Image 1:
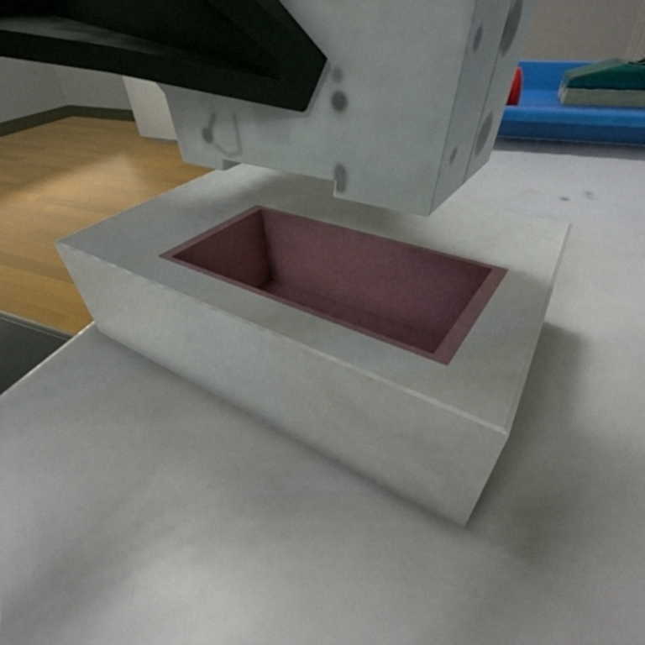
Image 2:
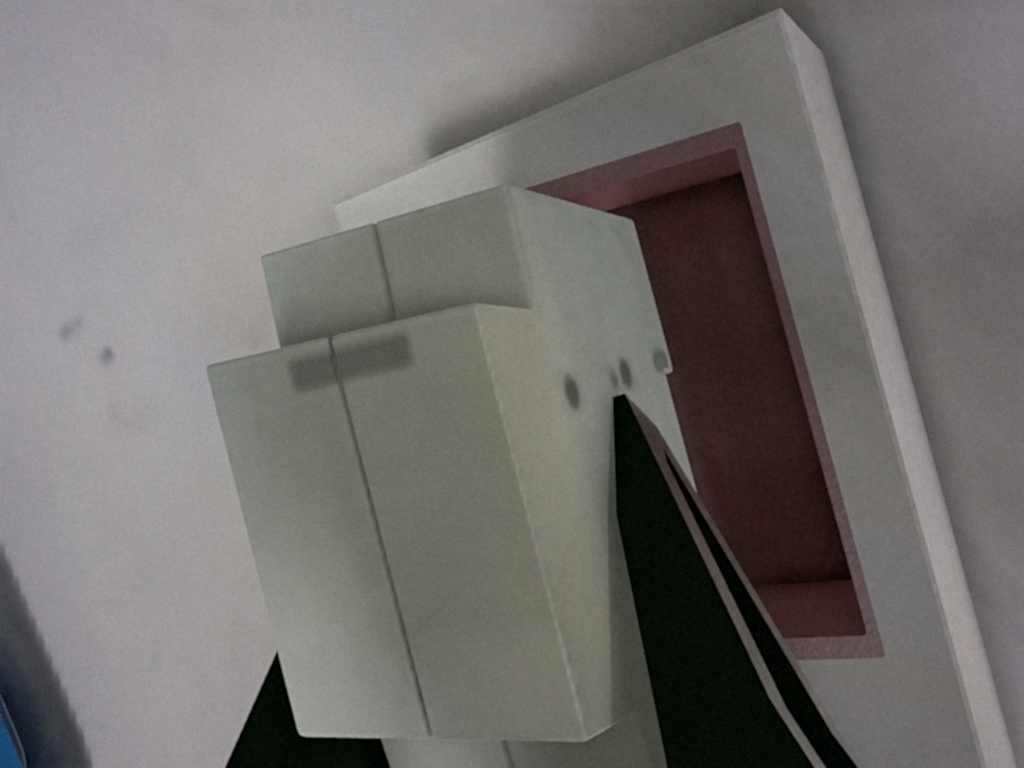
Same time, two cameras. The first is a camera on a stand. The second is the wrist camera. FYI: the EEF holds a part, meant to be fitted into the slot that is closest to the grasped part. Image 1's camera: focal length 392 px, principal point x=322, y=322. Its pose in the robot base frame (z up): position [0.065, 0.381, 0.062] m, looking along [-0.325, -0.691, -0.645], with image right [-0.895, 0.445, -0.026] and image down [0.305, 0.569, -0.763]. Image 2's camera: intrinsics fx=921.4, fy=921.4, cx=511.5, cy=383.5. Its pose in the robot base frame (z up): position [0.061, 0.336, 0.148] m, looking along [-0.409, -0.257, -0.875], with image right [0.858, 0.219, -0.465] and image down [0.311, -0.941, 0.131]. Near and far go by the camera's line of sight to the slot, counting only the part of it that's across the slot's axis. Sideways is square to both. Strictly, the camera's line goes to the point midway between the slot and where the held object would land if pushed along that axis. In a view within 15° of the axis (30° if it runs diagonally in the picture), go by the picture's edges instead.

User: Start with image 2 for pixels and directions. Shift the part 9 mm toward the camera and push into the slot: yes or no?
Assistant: Yes. It's already straight, so go ahead.
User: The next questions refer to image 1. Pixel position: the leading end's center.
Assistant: x=328, y=164
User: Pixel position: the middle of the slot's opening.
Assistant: x=325, y=262
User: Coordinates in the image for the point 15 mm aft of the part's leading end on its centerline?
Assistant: x=325, y=95
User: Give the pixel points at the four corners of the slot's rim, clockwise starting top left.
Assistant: x=171, y=256, x=256, y=207, x=492, y=268, x=444, y=358
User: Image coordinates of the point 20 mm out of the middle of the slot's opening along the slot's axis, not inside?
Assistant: x=323, y=189
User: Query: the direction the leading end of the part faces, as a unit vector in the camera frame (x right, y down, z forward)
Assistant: [0.05, 0.75, 0.66]
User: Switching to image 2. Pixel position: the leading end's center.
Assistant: x=587, y=472
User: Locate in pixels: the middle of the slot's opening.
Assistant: x=682, y=411
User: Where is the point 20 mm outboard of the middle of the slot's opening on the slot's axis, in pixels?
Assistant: x=640, y=433
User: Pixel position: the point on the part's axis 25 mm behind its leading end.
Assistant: x=510, y=518
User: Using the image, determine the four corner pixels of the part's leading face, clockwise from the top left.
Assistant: x=430, y=270, x=628, y=202, x=760, y=696, x=550, y=710
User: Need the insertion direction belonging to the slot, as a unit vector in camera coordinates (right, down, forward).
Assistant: [0.47, -0.13, 0.88]
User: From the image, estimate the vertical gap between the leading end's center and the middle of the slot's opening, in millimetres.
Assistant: 23 mm
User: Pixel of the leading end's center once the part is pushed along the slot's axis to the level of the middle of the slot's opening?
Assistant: x=641, y=442
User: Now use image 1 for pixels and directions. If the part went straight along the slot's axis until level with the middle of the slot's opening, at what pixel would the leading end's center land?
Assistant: x=329, y=245
